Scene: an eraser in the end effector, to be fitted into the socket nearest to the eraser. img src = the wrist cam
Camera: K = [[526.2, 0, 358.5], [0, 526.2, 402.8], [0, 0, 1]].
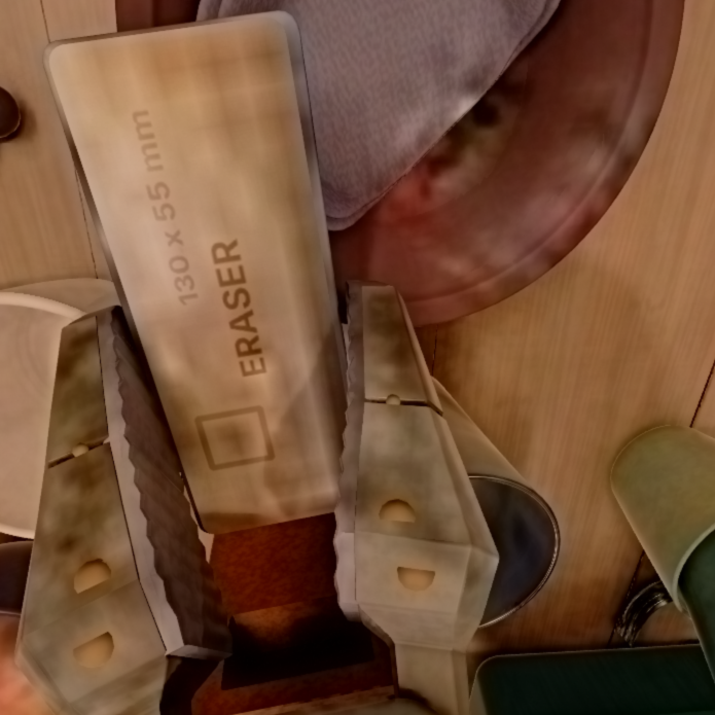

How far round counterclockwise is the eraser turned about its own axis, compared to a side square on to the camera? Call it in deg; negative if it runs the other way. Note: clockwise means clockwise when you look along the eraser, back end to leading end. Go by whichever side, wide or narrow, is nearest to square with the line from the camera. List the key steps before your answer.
Across its leading end, its midline runs from [211, 510] to [364, 480]
Square to the camera, that would run from [210, 515] to [362, 475]
So it's rolled about 7° clockwise
=> -7
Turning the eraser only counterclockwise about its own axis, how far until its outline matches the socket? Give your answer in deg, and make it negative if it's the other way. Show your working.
Across its leading end, its midline runs from [211, 510] to [364, 480]
Matched to the socket, that would run from [211, 509] to [364, 481]
So it's rolled about 1° counterclockwise
=> -1
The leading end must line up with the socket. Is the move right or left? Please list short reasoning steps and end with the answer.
Leading end at [288, 495], socket at [297, 636]
Gap along the axis ≈ 71.6 mm
Pushed straight in, it lands at [325, 633]
Its miss has a component of 28.2 px right
Scale that way ≈ 2.52 px/mm
Offset = 28.2 / 2.52 = 11.2 mm
=> Left
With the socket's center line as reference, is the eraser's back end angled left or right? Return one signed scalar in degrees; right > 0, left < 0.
2
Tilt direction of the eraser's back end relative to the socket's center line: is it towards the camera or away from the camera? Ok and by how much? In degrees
Away, 5°
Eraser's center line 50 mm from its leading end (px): [255, 357]
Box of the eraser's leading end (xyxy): [204, 459, 370, 537]
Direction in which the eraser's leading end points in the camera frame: [0.14, 0.91, 0.40]
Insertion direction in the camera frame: [0.15, 0.87, 0.48]
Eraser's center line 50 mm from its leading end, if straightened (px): [252, 362]
